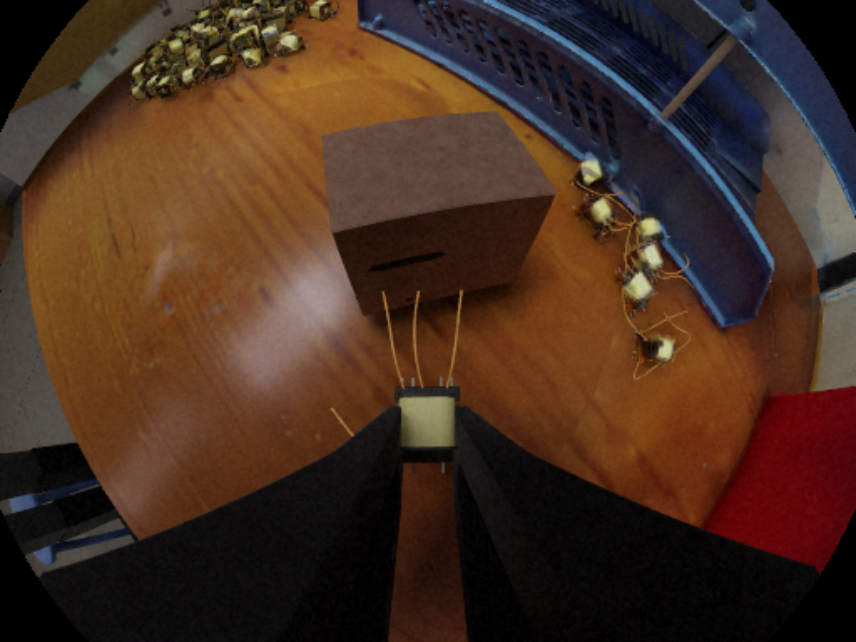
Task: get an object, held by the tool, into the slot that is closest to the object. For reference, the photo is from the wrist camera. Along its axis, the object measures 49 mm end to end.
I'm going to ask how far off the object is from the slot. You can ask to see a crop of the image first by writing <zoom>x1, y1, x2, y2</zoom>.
<zoom>240, 150, 640, 550</zoom>
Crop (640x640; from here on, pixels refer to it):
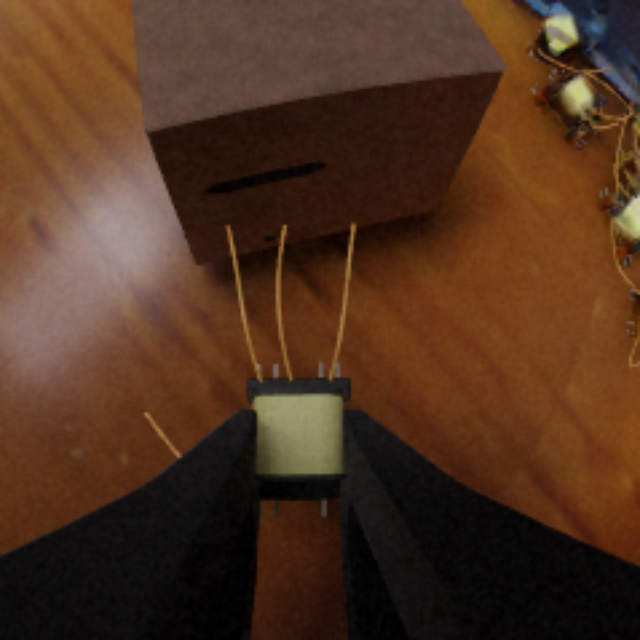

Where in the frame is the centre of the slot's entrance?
(265,178)

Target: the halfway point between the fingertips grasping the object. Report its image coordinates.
(300,442)

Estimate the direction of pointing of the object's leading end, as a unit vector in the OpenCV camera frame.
[-0.01, -0.93, 0.37]

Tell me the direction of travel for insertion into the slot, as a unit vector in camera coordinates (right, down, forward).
[-0.26, -0.89, 0.38]

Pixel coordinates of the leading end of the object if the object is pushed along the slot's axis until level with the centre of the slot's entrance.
(276,175)

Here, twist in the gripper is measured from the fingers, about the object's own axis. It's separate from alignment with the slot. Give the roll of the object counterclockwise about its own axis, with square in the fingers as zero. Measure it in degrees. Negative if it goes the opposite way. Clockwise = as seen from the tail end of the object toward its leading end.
2

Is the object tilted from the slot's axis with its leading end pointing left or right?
Right

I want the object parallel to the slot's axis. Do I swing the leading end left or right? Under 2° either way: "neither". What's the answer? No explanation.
Left

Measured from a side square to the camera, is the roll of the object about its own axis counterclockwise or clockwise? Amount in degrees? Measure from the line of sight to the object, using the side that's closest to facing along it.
Counterclockwise, 2°
